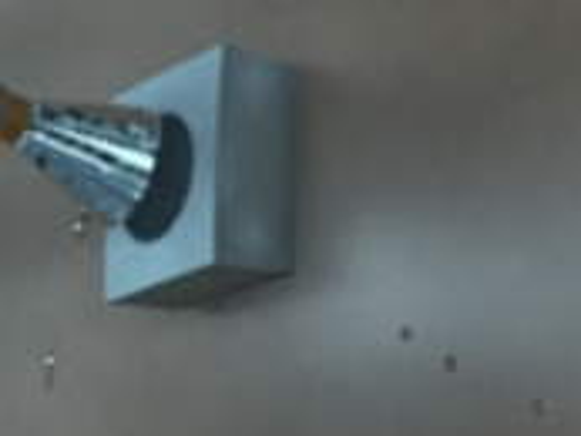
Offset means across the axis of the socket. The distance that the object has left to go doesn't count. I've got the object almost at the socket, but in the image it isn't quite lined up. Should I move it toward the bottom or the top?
bottom
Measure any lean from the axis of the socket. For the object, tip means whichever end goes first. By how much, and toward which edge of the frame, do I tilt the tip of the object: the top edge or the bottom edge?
9° toward the top edge
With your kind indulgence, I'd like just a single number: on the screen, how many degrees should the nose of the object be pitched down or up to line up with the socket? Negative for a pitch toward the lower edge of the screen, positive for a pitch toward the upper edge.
+9°
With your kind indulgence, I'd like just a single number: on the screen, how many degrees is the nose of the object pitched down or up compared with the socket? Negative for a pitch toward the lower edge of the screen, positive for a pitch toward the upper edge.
-9°
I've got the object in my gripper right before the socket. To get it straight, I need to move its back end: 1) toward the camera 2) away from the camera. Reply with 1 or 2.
1
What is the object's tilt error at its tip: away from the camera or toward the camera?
The tip is off by 10° toward the camera.
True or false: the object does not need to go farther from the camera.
True
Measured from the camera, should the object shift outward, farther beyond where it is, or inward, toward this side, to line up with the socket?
Inward
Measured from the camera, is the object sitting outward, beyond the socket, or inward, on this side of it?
Outward
